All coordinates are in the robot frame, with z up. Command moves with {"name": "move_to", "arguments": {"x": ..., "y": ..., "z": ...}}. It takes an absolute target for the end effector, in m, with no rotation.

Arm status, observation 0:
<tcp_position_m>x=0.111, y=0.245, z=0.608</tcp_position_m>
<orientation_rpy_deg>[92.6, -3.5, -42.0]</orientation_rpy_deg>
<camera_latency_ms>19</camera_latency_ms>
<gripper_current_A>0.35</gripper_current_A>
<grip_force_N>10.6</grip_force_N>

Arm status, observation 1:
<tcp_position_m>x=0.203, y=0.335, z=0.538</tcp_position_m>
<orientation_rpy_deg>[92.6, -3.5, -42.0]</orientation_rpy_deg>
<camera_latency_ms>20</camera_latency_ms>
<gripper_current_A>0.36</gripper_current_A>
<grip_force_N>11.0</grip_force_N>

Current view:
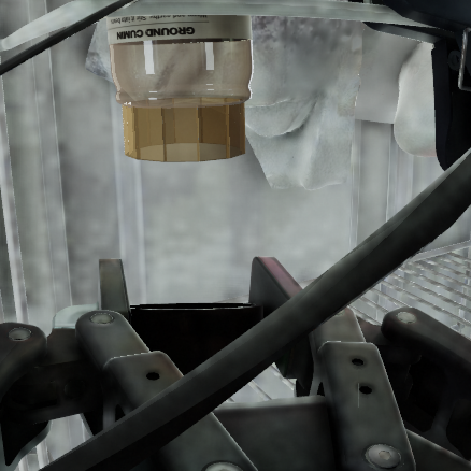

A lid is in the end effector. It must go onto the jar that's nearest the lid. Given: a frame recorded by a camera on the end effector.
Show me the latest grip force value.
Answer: 11.0 N

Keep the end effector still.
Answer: {"name": "move_to", "arguments": {"x": 0.203, "y": 0.335, "z": 0.538}}
